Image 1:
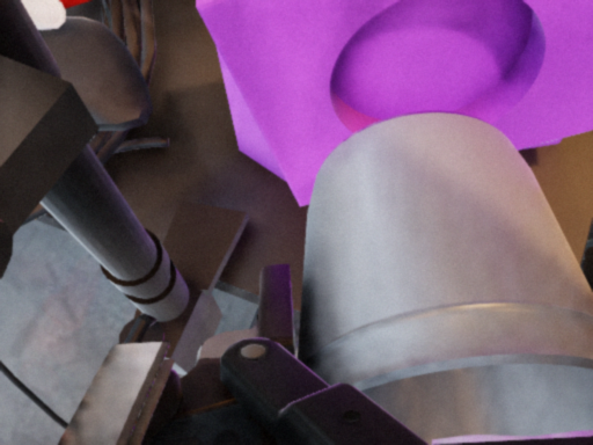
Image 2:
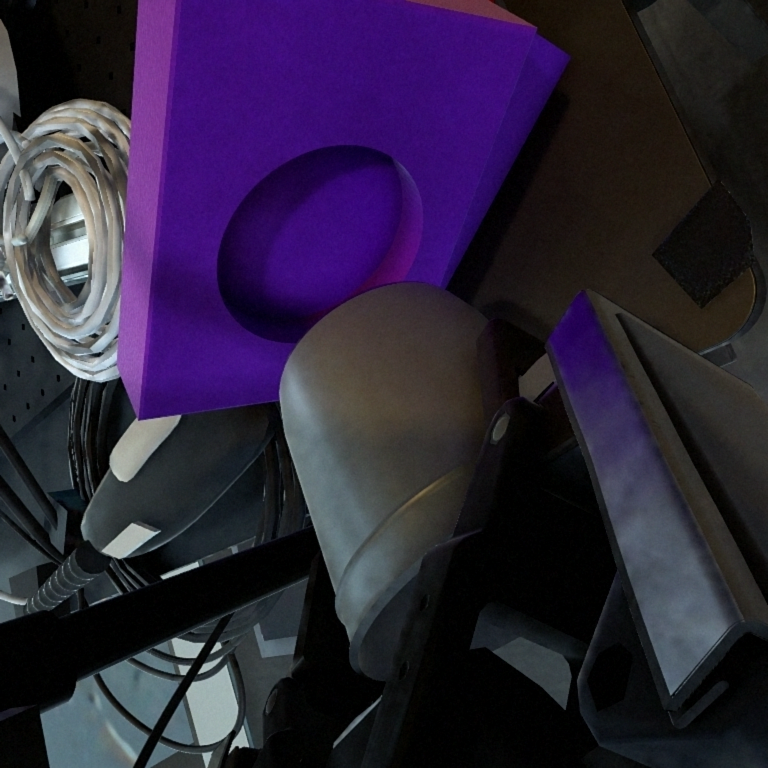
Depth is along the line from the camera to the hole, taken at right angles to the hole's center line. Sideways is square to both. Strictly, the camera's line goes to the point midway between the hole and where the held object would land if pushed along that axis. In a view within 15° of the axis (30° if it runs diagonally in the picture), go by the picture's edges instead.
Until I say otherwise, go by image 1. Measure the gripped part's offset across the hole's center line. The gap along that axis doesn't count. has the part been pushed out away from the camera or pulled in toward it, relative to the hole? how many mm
pushed out away from the camera, 2.0 mm
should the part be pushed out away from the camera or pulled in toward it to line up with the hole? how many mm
pulled in toward the camera, 2.0 mm
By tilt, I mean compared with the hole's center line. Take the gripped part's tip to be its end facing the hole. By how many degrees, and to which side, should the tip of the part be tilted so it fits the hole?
3° to the left
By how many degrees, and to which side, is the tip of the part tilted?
3° to the right
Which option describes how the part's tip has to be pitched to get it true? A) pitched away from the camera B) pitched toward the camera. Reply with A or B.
B
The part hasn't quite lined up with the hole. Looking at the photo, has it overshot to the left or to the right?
It has overshot to the left.
